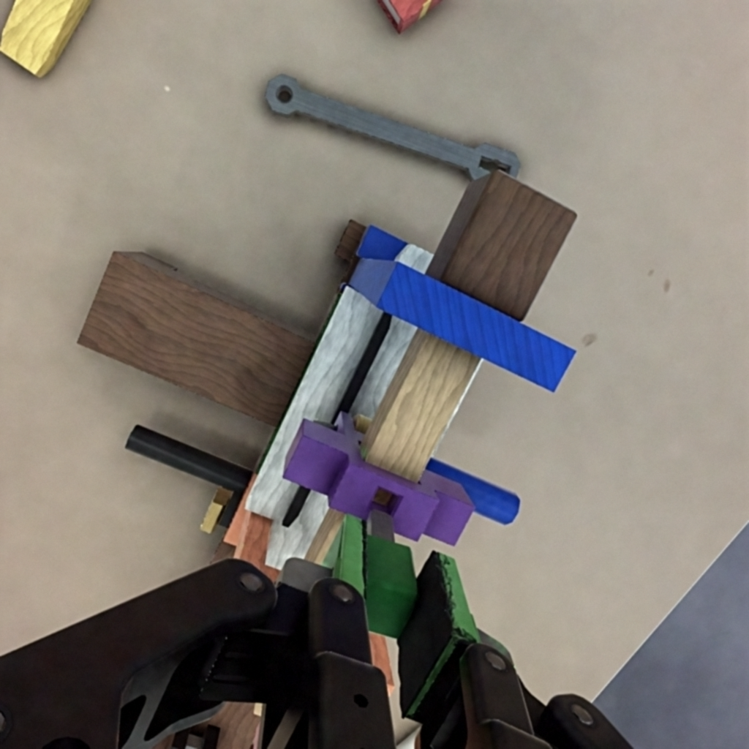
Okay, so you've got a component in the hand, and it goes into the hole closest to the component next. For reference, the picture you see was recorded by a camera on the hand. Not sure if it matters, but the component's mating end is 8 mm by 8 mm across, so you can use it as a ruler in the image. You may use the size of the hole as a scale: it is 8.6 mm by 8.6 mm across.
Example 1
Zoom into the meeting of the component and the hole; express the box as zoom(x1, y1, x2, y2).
zoom(300, 460, 420, 580)
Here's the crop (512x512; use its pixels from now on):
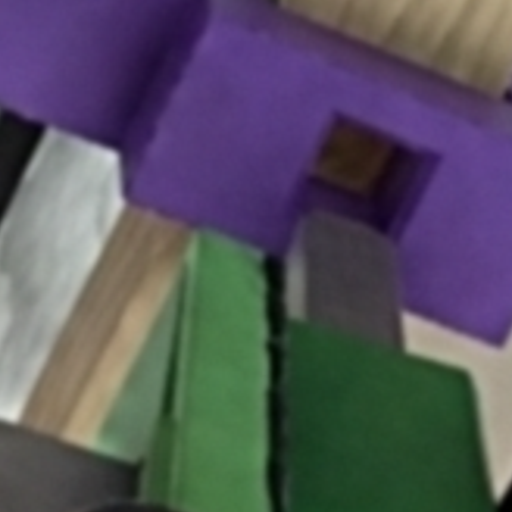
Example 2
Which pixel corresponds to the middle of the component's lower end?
[332, 243]
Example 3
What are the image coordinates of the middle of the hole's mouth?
[360, 186]
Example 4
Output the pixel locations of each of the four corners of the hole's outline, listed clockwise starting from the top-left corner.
[334, 117], [434, 158], [385, 253], [286, 213]
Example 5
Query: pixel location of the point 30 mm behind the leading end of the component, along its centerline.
[341, 445]
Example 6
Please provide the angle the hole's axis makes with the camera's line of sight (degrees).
26°
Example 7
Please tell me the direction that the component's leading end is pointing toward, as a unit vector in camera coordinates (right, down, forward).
[-0.02, -0.22, 0.97]
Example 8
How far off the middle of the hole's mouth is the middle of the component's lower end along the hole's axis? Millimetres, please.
3 mm
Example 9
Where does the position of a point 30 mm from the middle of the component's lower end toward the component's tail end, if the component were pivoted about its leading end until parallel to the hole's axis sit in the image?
[379, 437]
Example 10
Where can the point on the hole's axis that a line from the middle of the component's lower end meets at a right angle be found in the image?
[365, 203]
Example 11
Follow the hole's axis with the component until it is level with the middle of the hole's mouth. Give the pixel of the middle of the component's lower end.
[327, 225]
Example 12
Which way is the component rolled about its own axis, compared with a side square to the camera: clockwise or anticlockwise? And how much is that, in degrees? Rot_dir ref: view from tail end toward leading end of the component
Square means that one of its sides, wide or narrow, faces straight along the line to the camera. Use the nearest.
Clockwise, 21°
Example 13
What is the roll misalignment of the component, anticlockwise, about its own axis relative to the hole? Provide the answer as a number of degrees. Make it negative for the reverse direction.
7
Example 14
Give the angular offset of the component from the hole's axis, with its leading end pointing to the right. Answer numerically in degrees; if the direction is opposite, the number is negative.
5
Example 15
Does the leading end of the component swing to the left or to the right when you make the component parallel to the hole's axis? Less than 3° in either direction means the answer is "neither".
Left
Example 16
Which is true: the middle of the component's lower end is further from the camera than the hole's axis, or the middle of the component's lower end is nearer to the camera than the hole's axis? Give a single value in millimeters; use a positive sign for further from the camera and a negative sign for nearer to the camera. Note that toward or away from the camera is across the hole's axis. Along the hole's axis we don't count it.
3
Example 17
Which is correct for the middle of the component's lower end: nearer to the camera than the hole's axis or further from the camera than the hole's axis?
Further
